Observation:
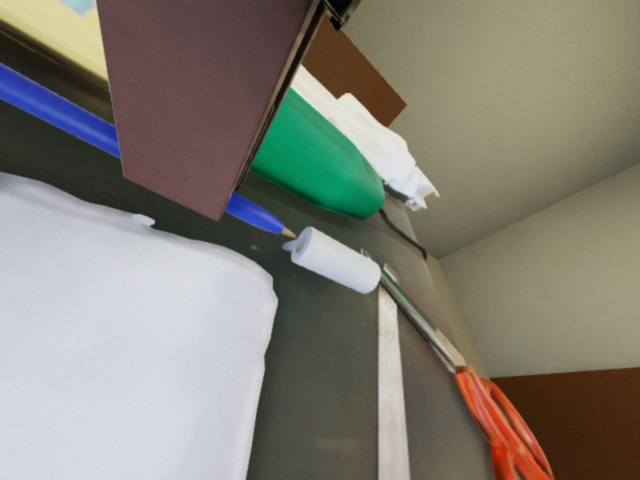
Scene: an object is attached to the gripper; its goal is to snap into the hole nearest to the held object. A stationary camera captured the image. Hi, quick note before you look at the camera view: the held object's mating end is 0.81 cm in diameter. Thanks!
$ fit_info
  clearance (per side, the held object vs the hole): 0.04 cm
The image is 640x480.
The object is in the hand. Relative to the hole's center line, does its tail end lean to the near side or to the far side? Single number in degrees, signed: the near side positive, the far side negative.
0

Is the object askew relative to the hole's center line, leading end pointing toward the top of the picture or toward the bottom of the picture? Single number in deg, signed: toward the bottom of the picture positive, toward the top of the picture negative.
1

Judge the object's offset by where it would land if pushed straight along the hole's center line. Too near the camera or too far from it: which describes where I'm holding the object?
Too far from it.

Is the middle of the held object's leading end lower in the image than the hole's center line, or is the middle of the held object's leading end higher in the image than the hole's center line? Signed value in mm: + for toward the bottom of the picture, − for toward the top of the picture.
-1.6

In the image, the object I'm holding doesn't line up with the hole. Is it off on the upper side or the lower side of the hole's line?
upper
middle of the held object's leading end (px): [297, 237]
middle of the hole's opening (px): [301, 243]
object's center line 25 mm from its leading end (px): [243, 209]
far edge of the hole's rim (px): [298, 242]
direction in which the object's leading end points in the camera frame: [0.80, 0.44, 0.39]
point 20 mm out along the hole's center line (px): [257, 221]
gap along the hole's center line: 1.6 mm
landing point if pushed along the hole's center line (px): [300, 239]
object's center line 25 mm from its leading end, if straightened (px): [243, 209]
